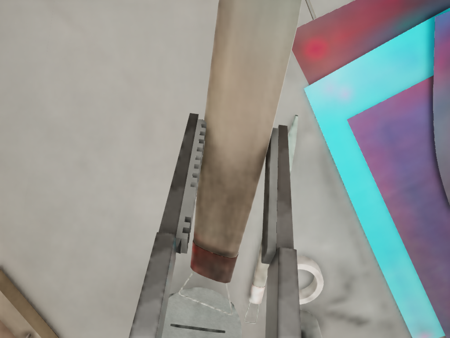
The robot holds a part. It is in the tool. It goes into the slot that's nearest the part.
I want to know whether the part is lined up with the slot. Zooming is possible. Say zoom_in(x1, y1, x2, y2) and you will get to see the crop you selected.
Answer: zoom_in(90, 148, 280, 338)
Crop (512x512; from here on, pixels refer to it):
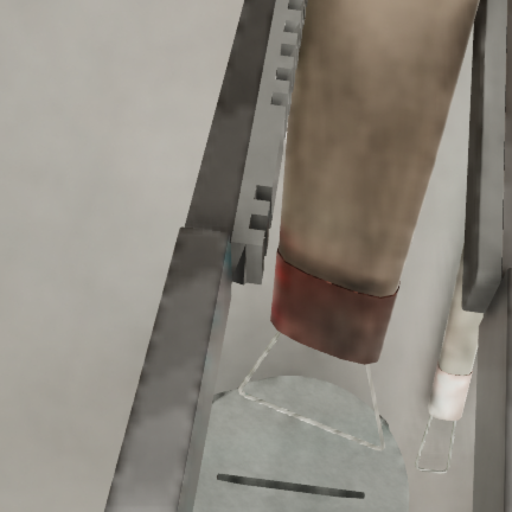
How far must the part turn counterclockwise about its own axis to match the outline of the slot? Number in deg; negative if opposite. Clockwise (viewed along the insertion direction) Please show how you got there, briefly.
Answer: Across its leading end, its midline runs from (239, 394) to (381, 451)
Matched to the slot, that would run from (234, 412) to (385, 432)
So it's rolled about 15° clockwise
Answer: 15
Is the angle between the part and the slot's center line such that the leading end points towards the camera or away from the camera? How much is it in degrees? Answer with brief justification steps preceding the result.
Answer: If it were straight, the part would be seen about 25° from end-on
It's seen about 24° from end-on
Its tail end leans 25 - 24 = 1° towards the camera, so its leading end points away from the camera
Answer: 1° away
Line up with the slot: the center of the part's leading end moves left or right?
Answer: left
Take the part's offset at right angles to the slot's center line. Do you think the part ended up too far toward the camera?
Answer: No
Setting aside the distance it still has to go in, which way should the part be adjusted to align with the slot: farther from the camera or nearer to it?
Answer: Nearer
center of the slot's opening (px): (290, 486)
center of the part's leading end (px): (310, 422)
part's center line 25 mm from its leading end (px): (318, 379)
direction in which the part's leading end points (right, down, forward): [-0.12, 0.68, 0.72]
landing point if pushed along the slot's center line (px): (300, 473)
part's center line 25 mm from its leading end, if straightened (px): (318, 378)
